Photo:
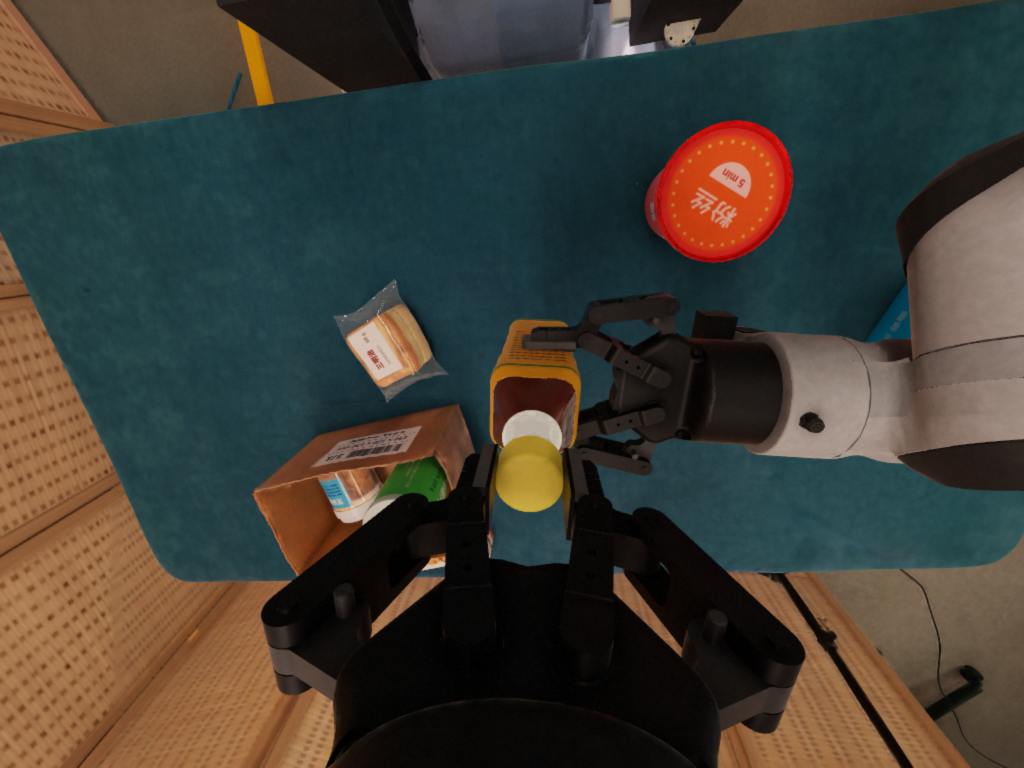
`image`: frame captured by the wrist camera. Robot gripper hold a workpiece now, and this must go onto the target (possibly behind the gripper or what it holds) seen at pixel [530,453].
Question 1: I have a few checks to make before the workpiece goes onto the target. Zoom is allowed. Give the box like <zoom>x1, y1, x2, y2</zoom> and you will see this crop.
<zoom>470, 410, 570, 510</zoom>
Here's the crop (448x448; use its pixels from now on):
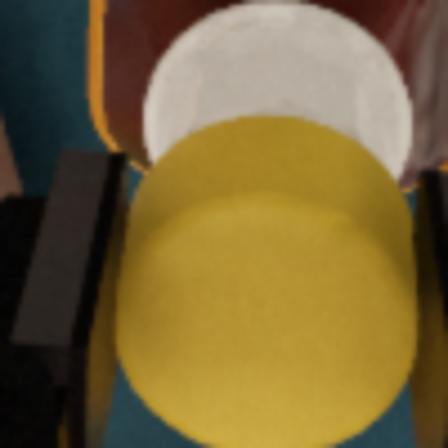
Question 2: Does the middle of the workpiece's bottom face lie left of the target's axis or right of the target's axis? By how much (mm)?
0.1 mm right
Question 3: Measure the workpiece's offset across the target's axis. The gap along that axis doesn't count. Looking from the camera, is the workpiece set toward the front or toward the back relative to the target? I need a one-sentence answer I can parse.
It is set toward the front.
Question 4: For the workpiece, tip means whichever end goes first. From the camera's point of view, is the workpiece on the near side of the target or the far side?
The near side.
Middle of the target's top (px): (272, 196)
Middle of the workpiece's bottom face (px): (270, 242)
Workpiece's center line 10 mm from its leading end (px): (266, 294)
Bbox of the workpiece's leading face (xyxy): [126, 113, 415, 364]
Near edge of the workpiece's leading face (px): (278, 113)
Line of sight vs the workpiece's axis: 32°
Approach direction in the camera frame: [0.07, -0.35, 0.93]
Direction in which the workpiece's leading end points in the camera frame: [0.07, -0.35, 0.93]
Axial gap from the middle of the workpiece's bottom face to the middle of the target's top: 13.2 mm
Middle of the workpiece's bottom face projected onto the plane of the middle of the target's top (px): (273, 181)
